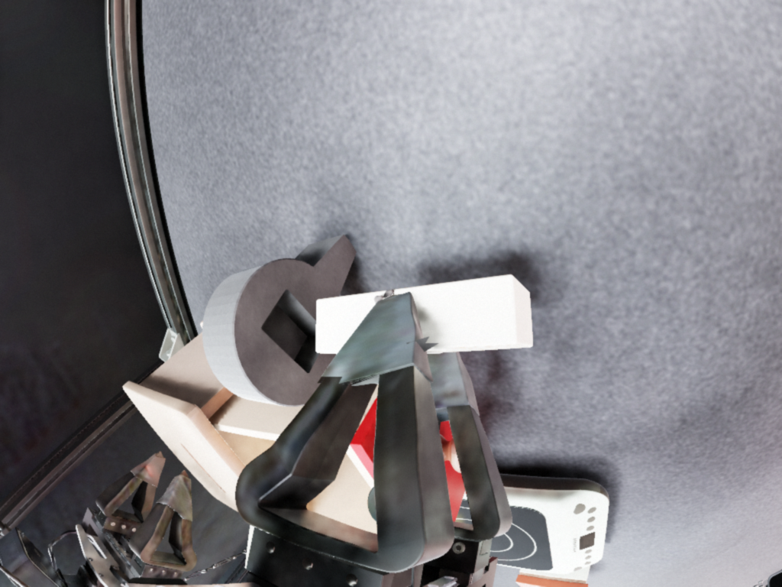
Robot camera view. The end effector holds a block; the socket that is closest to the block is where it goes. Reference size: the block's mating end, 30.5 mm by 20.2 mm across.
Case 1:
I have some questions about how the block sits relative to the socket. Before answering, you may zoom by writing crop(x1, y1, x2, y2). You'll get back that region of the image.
crop(140, 140, 520, 520)
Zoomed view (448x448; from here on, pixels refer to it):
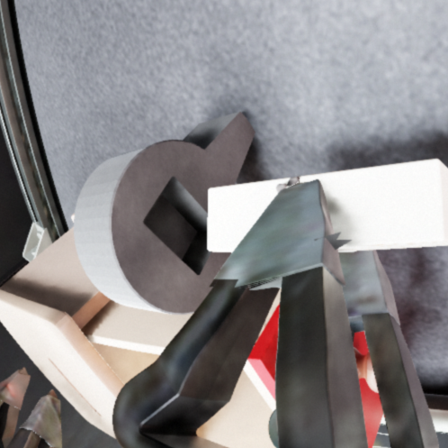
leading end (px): (236, 223)
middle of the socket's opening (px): (185, 226)
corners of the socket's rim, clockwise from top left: (173, 174), (223, 230), (198, 276), (142, 222)
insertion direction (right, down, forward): [-0.81, 0.11, 0.58]
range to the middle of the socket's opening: 17.1 cm
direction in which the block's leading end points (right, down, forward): [-0.86, 0.11, 0.50]
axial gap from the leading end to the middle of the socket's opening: 26 mm
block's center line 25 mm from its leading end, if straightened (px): (294, 218)
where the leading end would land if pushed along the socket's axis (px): (186, 226)
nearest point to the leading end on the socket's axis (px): (234, 223)
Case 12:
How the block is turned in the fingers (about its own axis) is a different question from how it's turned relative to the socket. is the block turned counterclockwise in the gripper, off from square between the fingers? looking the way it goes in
yes
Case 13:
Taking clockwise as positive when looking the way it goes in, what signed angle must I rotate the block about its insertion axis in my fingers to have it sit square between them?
19.0°
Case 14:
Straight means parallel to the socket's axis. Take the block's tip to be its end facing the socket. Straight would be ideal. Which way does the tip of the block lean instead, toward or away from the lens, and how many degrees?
Toward the lens, 5.6°
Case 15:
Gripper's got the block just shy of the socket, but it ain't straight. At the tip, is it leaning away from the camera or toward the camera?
Toward
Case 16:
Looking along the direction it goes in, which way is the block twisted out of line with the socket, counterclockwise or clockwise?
It's twisted 34.8° counterclockwise out of line.
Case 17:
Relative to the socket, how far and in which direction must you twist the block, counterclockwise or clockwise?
Twist it 34.8° clockwise.
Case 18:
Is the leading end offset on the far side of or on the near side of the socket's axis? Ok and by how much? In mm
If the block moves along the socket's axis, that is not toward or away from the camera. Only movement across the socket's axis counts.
far side, 1 mm
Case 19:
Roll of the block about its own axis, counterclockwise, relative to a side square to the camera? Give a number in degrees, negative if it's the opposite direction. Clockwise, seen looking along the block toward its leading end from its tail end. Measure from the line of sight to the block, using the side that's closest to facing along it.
-7.0
